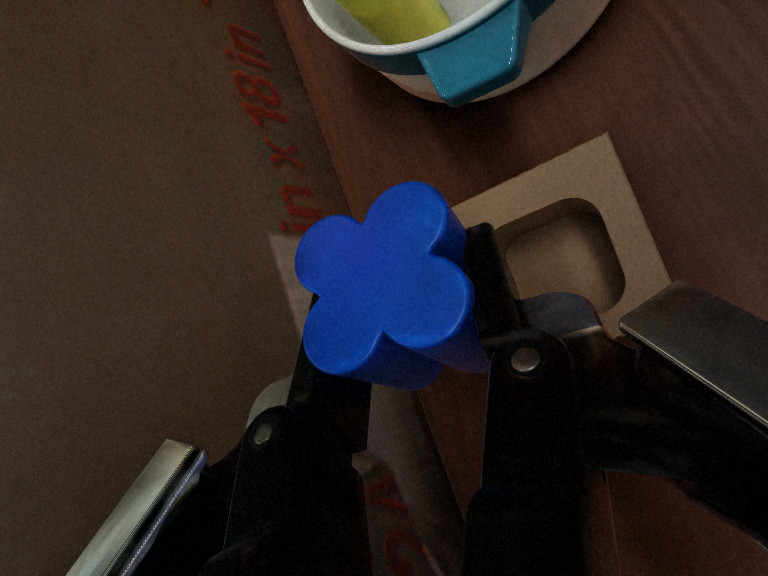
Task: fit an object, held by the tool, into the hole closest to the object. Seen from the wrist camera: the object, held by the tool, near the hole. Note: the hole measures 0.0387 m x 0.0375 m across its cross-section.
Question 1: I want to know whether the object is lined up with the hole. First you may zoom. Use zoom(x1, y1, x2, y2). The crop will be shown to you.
zoom(290, 30, 750, 490)
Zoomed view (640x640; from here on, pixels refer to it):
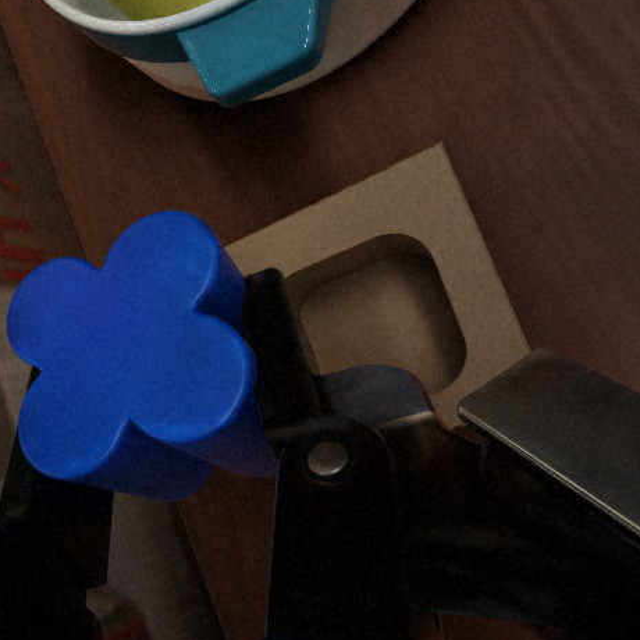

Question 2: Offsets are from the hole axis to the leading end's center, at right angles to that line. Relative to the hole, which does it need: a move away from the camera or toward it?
toward

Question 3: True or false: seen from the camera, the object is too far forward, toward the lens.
False

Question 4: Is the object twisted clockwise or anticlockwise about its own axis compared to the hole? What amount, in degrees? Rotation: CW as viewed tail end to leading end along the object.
1.5° anticlockwise

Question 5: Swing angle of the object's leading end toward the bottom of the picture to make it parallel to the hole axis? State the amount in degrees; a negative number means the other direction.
-14.3

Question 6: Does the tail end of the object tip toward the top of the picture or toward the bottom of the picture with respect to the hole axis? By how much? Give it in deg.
14.3° up

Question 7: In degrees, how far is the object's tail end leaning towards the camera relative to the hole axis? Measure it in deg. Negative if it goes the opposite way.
4.9

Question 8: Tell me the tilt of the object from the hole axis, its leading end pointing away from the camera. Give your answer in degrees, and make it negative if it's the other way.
4.9

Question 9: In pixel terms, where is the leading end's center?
[203, 401]

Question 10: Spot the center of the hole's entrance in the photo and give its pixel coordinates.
[359, 329]

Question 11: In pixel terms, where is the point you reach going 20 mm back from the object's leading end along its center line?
[165, 376]

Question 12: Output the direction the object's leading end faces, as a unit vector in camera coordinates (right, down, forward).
[0.43, 0.28, 0.86]

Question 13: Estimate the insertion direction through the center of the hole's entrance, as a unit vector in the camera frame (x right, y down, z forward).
[0.54, 0.04, 0.84]

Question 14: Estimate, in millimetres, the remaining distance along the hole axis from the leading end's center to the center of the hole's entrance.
Hard to tell when looking along the axis: roughly 32 to 48 mm. A side view would help.

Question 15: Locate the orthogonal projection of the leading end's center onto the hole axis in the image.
[314, 312]

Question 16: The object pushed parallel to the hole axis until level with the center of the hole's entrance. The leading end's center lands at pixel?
[267, 399]
